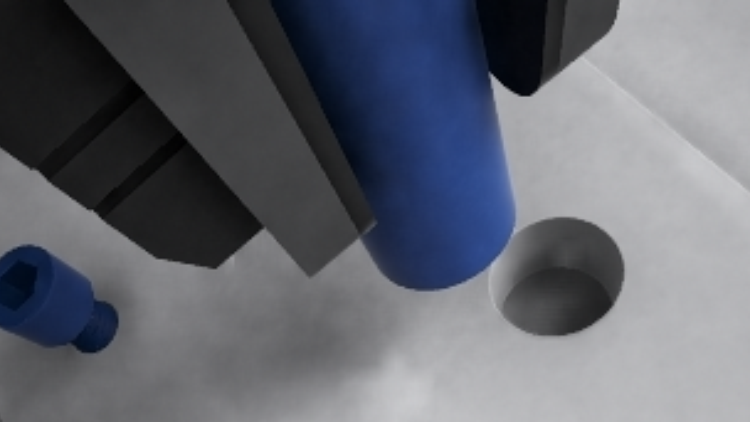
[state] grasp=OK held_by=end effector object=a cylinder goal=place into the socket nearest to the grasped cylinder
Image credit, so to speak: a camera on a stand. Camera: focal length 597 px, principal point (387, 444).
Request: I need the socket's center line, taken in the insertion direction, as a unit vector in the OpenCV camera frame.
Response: [0.27, 0.21, 0.94]
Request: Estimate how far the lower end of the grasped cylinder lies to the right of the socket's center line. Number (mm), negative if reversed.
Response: -11.9
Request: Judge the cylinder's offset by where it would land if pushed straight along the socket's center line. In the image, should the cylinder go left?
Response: No
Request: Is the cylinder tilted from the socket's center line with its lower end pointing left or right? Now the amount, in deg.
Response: 3 degrees right
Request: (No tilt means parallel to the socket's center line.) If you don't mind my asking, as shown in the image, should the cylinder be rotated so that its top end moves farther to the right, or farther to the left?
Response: Its top end should move 3° farther to the right.
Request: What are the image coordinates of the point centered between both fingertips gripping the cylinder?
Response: (359, 19)
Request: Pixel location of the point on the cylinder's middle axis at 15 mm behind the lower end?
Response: (397, 116)
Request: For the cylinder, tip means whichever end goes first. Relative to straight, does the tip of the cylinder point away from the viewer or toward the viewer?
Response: toward
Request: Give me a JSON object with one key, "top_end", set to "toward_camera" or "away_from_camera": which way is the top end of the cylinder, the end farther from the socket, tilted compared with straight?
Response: {"top_end": "away_from_camera"}
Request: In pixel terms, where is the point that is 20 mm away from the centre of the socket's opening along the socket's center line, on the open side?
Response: (552, 179)
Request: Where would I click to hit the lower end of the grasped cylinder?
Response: (441, 226)
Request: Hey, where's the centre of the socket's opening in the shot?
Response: (554, 275)
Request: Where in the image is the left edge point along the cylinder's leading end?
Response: (370, 247)
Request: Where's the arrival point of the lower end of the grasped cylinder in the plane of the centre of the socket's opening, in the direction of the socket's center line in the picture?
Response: (465, 300)
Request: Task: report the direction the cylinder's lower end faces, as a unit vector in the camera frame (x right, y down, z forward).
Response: [0.33, 0.30, 0.90]
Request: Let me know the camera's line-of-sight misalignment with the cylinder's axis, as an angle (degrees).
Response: 40
